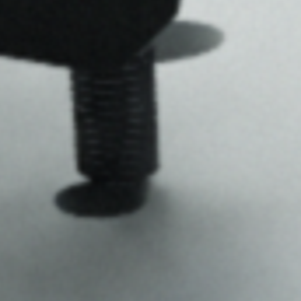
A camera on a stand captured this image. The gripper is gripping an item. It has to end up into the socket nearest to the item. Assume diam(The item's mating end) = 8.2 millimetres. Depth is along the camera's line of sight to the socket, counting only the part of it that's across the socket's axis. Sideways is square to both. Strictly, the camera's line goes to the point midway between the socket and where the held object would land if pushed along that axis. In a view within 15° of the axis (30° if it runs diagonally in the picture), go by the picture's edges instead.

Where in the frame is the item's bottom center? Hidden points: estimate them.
(117, 167)
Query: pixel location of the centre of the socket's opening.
(99, 198)
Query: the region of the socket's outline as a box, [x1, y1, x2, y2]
[55, 180, 145, 216]
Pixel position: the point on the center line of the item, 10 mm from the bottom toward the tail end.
(112, 89)
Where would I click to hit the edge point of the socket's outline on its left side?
(54, 200)
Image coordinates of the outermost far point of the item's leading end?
(114, 149)
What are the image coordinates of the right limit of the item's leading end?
(160, 167)
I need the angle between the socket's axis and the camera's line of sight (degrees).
63
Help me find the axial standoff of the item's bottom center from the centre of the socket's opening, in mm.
1.9
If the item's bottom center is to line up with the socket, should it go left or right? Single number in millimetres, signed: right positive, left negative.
-2.2
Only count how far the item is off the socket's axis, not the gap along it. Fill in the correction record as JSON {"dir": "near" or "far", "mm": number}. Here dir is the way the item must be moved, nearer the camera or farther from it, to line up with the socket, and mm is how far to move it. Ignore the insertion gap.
{"dir": "near", "mm": 3.6}
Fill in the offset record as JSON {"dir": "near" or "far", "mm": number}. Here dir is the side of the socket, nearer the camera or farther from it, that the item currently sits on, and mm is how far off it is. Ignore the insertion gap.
{"dir": "far", "mm": 3.6}
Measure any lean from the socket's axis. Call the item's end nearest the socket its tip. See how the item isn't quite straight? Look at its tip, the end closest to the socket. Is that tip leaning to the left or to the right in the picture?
Left
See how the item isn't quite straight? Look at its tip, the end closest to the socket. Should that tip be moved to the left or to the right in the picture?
Right
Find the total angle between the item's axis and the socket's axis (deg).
6
